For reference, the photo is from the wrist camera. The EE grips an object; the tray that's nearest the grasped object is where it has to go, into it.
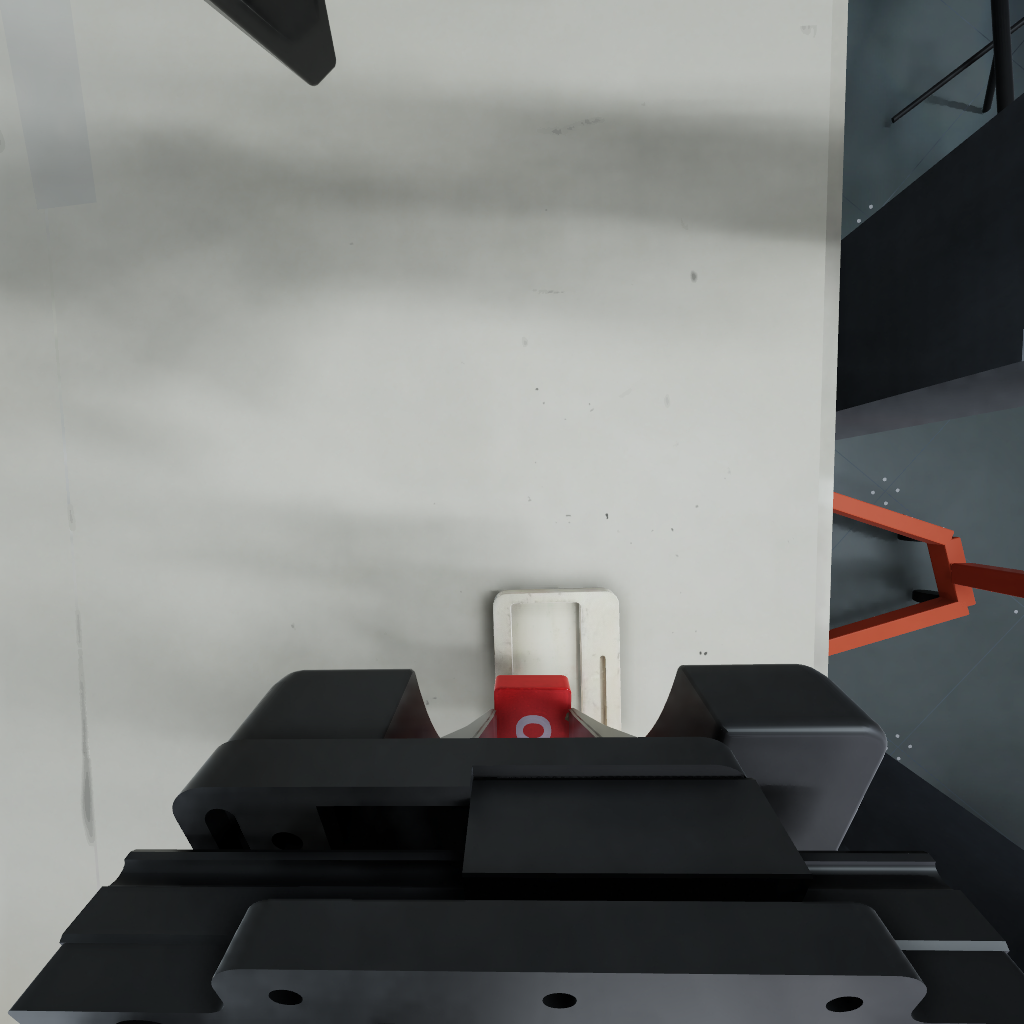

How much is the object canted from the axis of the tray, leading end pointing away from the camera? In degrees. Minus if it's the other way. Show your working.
If it were straight, the object would be seen about 32° from end-on
It's seen about 36° from end-on
Its rear end leans 36 - 32 = 4° farther from the camera, so its leading end points closer to the camera
Answer: -4

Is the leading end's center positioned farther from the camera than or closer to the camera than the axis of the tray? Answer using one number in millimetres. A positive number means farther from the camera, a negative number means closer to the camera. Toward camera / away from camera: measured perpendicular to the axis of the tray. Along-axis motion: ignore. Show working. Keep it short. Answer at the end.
Leading end at (532, 708), tray at (547, 672)
Gap along the axis ≈ 20.5 mm
Pushed straight in, it lands at (531, 683)
Its miss has a component of 10.4 px farther from the camera
Scale that way ≈ 1.99 px/mm
Offset = 10.4 / 1.99 = 5.2 mm
Answer: 5.2

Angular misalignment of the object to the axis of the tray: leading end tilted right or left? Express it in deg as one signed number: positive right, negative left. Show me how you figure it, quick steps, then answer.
Leading end at (532, 708)
10 mm back along its center line: (532, 725)
If it were straight, that would be at (532, 723)
The difference has a component of 0.1 px right
At about 2.46 px/mm, that's 0.1 / 2.46 = 0.0 mm
Its rear end leans asin(0.0 / 10) = 0° that way
Answer: 0

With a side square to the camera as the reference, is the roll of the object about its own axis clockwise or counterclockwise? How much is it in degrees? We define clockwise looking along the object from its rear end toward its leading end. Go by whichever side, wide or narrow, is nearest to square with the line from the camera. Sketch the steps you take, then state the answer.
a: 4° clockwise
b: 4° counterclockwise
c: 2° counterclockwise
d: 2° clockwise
Across its leading end, its midline runs from (496, 708) to (568, 709)
Square to the camera, that would run from (496, 710) to (568, 707)
So it's rolled about 2° clockwise
Answer: d

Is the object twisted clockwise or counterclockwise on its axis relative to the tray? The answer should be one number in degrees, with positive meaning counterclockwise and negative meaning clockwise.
-1

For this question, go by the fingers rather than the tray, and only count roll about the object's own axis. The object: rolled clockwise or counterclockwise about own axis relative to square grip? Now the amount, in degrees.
1° clockwise

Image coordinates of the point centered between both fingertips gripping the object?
(529, 717)

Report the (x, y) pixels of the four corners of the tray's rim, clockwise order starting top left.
(510, 603), (580, 602), (583, 740), (514, 740)

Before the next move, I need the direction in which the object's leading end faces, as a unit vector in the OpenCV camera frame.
[0.02, -0.12, 0.99]

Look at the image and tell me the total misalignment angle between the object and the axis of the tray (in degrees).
4
